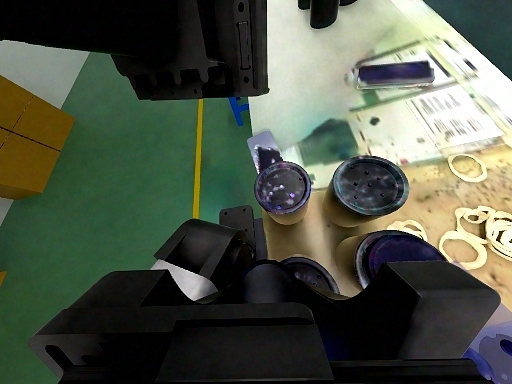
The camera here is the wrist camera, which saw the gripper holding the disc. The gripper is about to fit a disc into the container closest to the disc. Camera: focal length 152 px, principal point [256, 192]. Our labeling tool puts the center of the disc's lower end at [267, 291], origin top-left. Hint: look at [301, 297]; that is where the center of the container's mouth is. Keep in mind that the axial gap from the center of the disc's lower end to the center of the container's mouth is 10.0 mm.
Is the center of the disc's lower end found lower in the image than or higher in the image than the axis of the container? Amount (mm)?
higher, 5.0 mm
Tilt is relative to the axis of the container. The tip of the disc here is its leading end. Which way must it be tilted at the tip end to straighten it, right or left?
right
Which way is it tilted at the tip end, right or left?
left
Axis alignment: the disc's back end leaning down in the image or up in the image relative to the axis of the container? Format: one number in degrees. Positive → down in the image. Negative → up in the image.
-1
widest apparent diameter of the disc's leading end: 71 px
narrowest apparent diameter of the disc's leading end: 60 px
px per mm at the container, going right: 1.1
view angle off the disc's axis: 12°
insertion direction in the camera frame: [0.26, 0.33, 0.91]
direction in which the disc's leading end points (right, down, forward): [0.04, 0.37, 0.93]
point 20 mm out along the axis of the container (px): [301, 303]
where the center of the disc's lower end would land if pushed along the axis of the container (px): [269, 289]
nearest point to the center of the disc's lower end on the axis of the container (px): [301, 300]
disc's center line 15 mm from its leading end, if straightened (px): [264, 295]
